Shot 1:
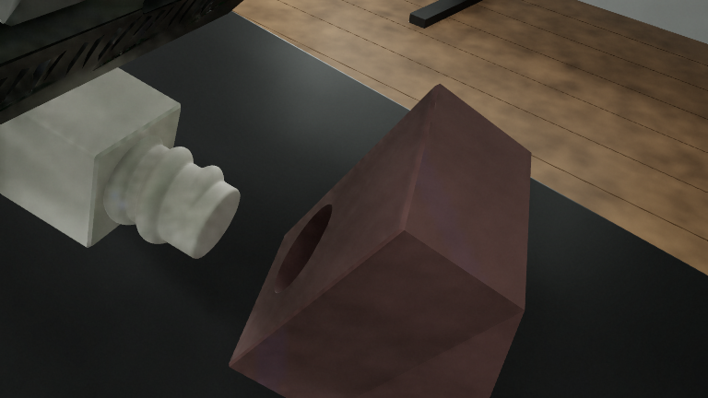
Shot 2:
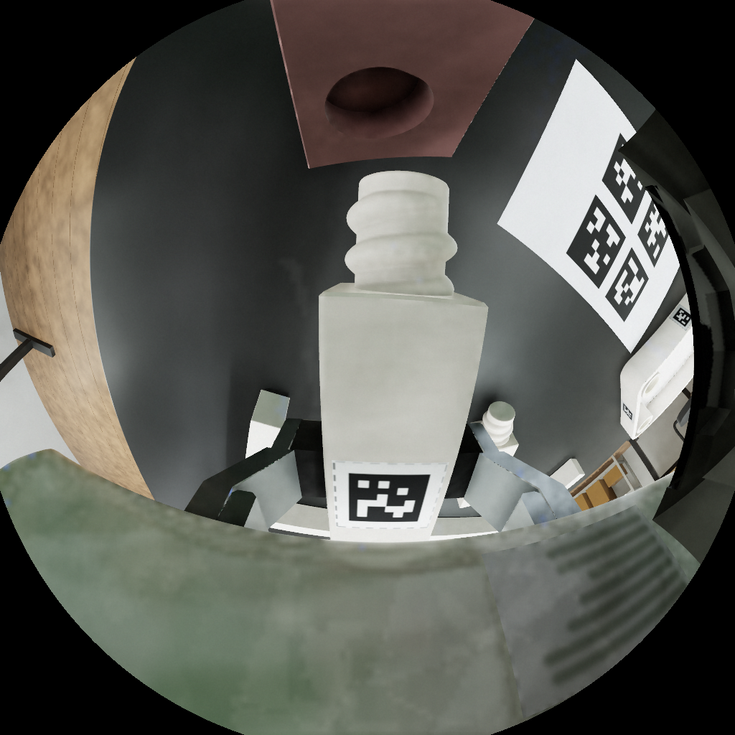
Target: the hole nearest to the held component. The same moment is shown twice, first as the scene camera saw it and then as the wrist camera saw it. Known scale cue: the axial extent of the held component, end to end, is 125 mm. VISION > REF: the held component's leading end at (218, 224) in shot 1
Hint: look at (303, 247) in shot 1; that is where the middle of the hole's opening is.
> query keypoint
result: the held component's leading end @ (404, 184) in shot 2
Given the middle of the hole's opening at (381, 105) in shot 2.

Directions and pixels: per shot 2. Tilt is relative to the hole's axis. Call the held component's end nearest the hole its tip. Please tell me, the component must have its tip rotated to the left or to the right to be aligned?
To the left.
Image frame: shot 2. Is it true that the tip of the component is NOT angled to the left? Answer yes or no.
yes
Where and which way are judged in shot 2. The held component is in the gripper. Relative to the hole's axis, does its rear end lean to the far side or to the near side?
Far side
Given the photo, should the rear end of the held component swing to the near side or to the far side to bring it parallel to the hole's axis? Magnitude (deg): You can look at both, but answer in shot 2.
12° to the near side
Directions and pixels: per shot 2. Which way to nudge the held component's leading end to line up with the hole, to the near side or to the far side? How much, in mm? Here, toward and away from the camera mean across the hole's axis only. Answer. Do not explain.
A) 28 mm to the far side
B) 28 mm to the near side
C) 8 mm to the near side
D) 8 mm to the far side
C
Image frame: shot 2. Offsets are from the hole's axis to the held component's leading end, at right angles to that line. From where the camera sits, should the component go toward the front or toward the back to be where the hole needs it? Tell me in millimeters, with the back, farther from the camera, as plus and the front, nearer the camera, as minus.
-8 mm
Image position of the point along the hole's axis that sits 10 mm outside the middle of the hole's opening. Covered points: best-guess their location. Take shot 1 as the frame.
(270, 227)
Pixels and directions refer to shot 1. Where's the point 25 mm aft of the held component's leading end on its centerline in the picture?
(136, 175)
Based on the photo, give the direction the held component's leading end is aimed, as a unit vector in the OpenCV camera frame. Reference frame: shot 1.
[0.86, 0.50, -0.10]
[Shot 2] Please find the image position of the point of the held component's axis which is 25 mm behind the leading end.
(398, 288)
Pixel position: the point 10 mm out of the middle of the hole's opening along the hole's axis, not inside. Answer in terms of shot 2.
(391, 130)
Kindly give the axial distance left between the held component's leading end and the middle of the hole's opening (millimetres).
21
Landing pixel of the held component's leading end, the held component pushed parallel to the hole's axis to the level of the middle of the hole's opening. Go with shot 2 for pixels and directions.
(384, 126)
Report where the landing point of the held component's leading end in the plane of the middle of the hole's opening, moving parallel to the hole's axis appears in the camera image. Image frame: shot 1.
(286, 266)
